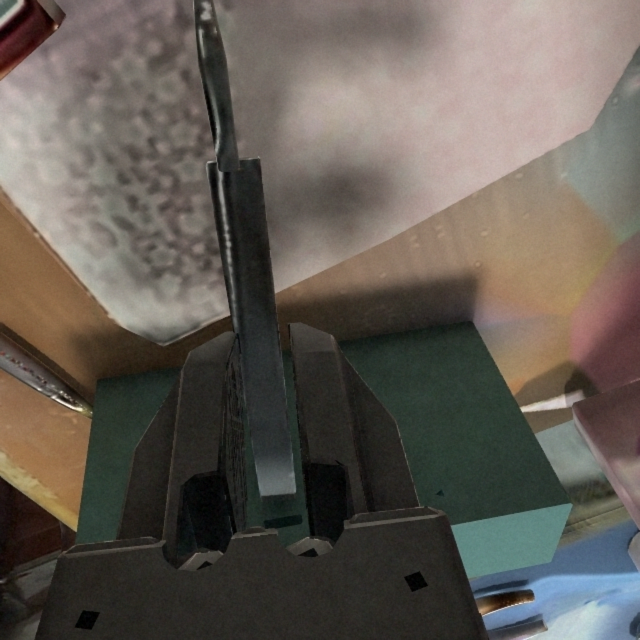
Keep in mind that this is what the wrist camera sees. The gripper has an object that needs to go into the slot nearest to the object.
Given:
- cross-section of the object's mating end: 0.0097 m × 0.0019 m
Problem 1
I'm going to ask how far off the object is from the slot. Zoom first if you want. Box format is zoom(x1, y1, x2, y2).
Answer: zoom(200, 380, 380, 560)
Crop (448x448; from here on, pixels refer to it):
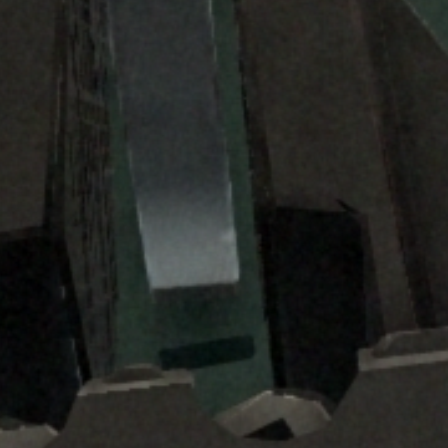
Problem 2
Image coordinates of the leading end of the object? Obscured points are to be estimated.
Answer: (197,295)
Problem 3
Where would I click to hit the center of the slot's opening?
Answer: (204,354)
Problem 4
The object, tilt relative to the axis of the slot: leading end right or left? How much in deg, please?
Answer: 1° left
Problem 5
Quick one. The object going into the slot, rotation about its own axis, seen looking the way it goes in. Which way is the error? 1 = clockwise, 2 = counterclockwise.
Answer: 1
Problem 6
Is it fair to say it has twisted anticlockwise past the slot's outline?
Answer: No
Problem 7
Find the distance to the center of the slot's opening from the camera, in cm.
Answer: 17.4 cm
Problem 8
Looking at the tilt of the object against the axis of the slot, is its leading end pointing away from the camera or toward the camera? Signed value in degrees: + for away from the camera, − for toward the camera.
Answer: -4
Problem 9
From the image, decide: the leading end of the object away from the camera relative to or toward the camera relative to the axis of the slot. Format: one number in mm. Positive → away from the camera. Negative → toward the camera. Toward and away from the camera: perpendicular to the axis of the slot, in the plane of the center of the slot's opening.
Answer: 6.5
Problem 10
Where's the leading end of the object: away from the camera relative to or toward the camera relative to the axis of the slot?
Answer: away
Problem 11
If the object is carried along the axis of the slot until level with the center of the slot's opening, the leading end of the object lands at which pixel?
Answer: (198,301)
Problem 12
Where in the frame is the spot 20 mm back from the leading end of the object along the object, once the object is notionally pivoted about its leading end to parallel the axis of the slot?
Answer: (177,182)
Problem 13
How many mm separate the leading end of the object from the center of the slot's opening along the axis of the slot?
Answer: 1.1 mm
